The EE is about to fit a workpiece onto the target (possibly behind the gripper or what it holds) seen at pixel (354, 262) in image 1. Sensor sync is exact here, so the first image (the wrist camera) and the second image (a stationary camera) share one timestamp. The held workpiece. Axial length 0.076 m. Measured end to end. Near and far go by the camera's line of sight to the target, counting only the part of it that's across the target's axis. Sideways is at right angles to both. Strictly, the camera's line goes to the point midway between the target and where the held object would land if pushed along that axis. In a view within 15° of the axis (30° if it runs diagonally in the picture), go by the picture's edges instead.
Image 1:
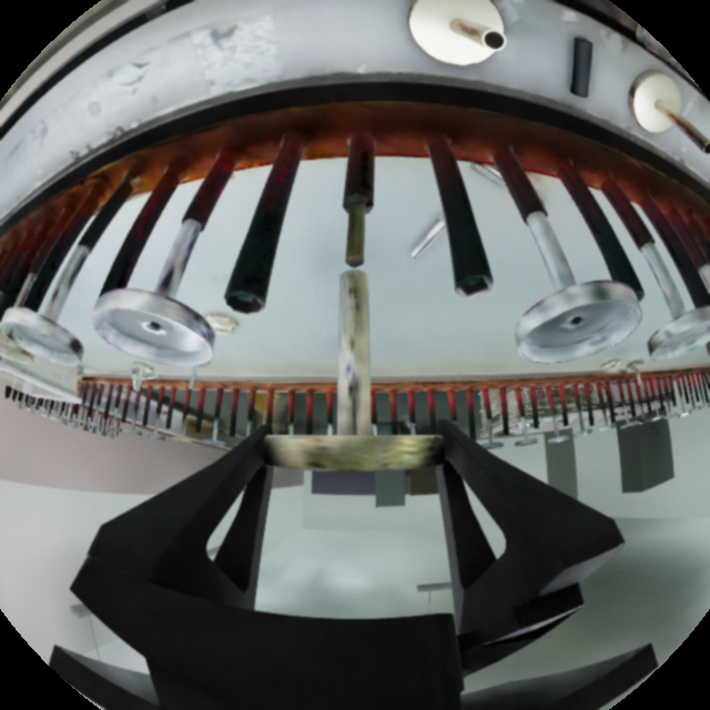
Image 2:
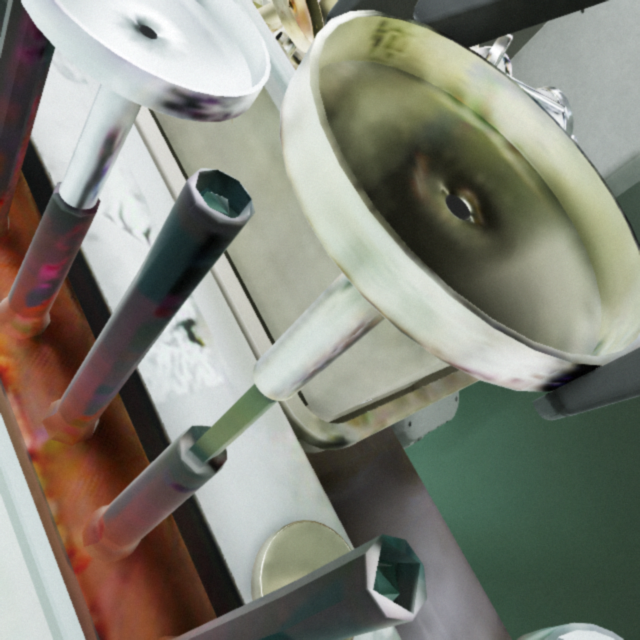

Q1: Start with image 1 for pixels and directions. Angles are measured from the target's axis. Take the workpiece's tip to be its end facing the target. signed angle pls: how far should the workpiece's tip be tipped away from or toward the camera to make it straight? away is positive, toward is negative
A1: +6°

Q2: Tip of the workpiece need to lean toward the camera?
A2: No

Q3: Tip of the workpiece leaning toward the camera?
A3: Yes

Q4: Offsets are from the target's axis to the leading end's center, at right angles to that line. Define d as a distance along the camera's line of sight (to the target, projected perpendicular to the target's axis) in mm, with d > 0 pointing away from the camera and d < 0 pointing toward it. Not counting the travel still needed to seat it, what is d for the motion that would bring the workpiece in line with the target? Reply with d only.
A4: -2.7

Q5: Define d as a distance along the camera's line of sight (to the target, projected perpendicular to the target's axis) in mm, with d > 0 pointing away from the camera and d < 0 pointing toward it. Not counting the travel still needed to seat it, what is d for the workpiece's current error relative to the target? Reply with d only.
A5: 2.7

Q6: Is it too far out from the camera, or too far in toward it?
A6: Too far out from the camera, 2.7 mm.
